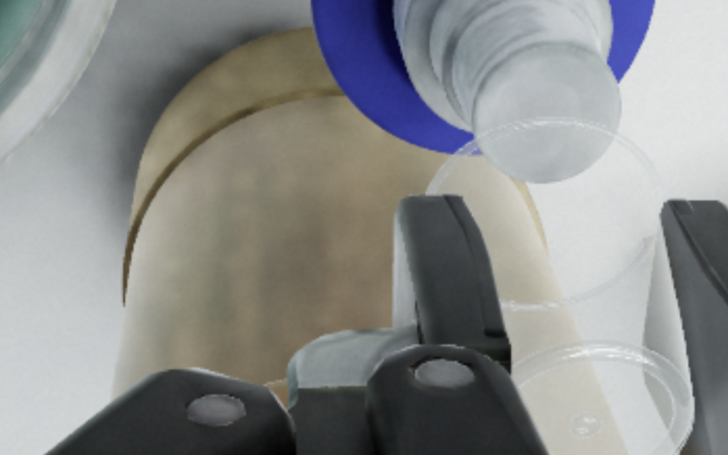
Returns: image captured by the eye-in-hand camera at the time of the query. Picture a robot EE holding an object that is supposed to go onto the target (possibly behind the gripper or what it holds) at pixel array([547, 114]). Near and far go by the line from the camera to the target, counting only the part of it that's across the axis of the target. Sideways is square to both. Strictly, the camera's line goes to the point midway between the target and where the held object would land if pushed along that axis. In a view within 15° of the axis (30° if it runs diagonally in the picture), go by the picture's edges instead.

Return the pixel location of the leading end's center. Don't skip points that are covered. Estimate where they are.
[541, 215]
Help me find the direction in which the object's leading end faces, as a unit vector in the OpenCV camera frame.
[0.00, -0.63, 0.78]
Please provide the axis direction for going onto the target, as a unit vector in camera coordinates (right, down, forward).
[-0.01, -0.41, 0.91]
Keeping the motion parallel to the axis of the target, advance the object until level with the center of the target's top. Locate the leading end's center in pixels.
[529, 189]
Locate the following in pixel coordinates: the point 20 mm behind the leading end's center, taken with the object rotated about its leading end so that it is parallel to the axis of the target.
[574, 294]
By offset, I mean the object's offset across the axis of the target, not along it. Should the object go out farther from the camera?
No
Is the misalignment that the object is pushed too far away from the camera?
Yes
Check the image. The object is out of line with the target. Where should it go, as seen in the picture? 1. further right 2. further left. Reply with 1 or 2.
1
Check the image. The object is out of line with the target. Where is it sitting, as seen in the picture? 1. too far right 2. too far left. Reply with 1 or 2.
2
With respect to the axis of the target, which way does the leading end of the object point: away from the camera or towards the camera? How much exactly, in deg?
13° towards
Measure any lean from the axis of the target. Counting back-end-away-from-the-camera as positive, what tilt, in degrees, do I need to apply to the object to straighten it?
-13 degrees
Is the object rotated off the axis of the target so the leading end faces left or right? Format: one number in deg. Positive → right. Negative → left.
+7
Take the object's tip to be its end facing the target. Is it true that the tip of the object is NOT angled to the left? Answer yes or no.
yes
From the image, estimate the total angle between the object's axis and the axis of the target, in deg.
15
